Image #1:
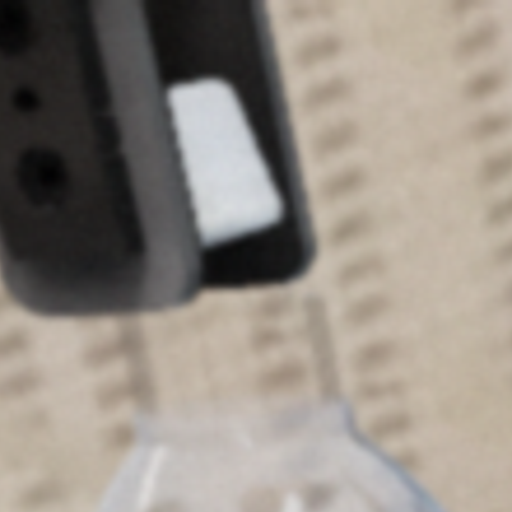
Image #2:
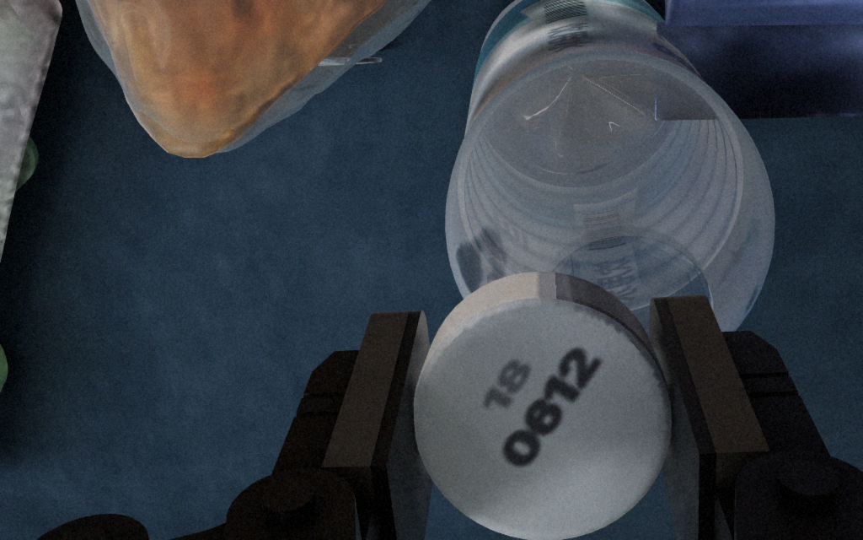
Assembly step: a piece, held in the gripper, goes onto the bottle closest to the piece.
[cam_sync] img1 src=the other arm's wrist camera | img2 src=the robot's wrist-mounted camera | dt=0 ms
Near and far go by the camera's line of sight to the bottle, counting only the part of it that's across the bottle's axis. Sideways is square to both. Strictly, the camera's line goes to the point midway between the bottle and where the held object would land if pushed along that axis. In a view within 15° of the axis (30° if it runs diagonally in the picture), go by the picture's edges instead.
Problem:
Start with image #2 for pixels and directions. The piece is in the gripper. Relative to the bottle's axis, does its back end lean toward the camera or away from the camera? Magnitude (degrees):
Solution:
toward, 14°

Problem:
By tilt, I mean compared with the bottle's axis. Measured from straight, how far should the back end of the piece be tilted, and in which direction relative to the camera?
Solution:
14°, away from the camera

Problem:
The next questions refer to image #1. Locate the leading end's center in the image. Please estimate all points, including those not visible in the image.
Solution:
(163, 255)

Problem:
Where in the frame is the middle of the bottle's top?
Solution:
(219, 299)

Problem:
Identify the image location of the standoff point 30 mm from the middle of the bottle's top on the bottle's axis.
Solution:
(164, 28)

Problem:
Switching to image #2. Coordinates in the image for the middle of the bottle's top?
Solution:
(632, 359)

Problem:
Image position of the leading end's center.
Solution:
(540, 381)

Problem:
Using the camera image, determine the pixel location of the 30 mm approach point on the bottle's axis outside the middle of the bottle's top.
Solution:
(660, 502)

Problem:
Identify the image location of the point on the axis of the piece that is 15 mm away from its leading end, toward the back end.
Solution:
(540, 422)

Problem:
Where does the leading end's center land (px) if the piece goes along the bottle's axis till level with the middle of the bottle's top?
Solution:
(539, 358)

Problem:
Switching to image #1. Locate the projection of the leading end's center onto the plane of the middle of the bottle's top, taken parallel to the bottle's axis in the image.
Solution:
(174, 308)
